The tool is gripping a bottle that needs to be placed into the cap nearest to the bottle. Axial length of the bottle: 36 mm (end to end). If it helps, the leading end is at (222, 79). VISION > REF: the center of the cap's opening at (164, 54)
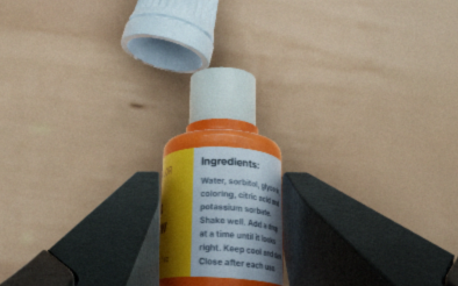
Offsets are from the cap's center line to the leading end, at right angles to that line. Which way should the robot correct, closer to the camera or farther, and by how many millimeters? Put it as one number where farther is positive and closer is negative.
+10.8 mm
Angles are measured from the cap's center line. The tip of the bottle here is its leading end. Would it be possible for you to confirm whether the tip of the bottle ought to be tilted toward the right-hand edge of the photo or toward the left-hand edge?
It ought to be tilted toward the right-hand edge.
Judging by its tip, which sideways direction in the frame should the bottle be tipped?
Right
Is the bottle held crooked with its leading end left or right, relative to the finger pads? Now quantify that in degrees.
3° right
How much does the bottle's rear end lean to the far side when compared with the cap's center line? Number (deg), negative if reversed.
-3
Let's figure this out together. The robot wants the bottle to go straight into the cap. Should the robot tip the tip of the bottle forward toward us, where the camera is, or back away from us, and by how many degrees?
Forward toward us, 3 degrees.
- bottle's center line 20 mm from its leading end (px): (221, 197)
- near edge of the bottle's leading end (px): (227, 67)
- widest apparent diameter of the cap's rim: 77 px
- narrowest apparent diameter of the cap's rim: 27 px
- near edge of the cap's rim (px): (166, 40)
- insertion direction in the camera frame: [0.27, -0.92, 0.30]
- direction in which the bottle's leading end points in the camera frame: [0.07, -0.93, 0.36]
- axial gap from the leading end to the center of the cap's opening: 5.8 mm
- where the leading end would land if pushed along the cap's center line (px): (230, 48)
